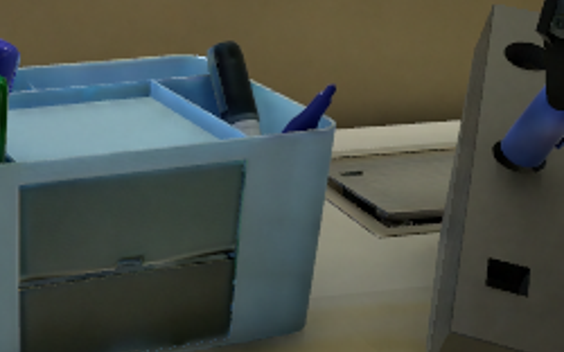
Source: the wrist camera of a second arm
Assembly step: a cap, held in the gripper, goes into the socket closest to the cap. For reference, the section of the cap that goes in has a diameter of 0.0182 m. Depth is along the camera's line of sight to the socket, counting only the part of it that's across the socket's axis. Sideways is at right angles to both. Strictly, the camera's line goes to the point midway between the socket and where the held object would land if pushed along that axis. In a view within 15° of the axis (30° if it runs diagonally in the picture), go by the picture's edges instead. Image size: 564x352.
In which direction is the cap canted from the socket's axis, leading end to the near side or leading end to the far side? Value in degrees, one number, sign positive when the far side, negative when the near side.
4.8
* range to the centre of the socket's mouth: 49.3 cm
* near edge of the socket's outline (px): (511, 170)
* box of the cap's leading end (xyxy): [500, 134, 544, 168]
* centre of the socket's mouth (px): (519, 155)
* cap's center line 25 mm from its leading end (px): (552, 113)
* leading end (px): (522, 151)

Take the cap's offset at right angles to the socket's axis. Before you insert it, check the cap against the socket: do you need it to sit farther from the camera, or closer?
Farther

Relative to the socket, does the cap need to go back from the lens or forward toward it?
Back from the lens, 4.6 mm.
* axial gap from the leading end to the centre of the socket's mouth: 6.5 mm
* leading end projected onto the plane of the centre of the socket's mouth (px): (516, 162)
